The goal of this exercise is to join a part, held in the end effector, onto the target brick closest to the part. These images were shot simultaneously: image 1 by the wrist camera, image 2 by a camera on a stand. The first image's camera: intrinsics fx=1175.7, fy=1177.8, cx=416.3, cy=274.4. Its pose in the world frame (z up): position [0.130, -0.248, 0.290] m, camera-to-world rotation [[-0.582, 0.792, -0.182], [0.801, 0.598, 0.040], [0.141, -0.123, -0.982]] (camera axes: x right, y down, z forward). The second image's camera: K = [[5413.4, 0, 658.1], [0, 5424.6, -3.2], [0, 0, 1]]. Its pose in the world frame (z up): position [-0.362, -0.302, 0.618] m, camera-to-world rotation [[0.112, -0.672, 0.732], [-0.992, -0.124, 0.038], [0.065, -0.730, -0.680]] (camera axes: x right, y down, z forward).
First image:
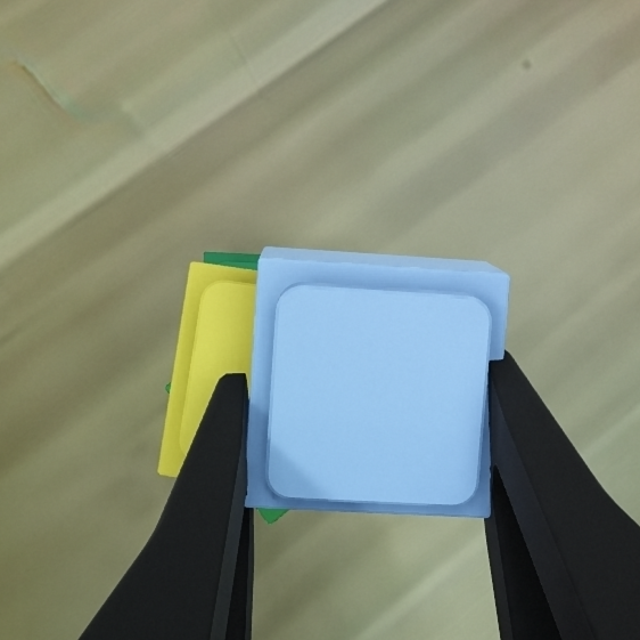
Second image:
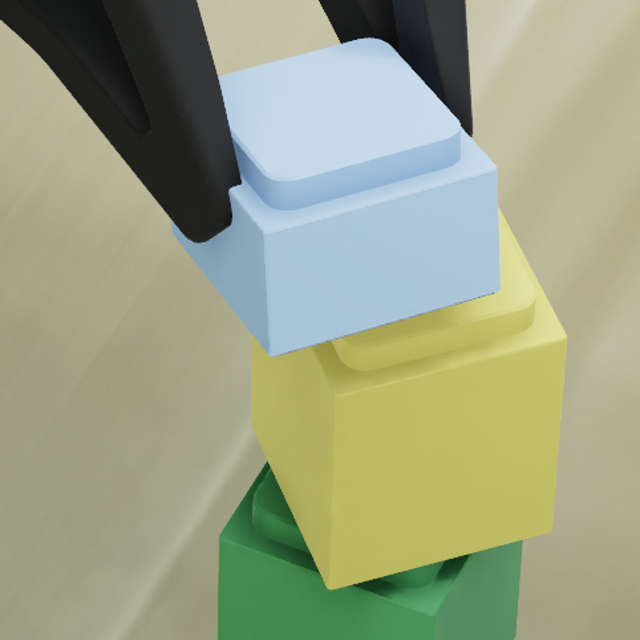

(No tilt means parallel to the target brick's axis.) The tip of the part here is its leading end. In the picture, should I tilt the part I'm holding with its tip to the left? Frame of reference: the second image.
Yes
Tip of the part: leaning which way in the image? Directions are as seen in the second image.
Right
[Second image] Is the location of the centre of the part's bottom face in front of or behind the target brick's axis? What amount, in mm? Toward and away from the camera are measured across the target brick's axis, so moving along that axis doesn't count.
in front, 7.6 mm
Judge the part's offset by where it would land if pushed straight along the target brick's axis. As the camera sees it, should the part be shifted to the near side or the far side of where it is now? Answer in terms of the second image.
the far side
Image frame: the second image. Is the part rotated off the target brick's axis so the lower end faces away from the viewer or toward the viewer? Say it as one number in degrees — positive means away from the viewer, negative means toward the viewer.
-12
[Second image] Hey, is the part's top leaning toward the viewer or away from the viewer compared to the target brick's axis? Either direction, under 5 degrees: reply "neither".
away
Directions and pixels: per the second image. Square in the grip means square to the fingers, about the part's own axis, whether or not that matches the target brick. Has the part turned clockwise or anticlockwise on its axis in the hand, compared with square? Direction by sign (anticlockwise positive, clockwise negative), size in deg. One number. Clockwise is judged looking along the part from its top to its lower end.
-6
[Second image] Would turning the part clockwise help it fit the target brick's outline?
Yes.
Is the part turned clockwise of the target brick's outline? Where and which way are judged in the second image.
No.
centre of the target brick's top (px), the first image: (281, 379)
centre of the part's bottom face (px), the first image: (368, 364)
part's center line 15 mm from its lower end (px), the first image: (374, 384)
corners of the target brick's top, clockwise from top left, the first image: (203, 275), (384, 301), (360, 483), (174, 460)
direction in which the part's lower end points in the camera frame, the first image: [-0.10, -0.10, 0.99]
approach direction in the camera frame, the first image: [-0.14, 0.12, 0.98]
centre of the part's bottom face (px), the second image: (335, 265)
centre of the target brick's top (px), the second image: (411, 255)
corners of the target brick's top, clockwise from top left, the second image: (278, 209), (471, 162), (545, 302), (349, 351)
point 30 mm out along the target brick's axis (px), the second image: (419, 87)
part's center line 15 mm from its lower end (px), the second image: (330, 166)
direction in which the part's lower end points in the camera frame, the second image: [0.01, 0.86, 0.51]
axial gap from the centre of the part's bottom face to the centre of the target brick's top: 5.4 mm
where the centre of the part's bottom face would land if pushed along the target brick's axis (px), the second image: (334, 295)
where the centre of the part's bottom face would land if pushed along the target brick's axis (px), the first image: (364, 366)
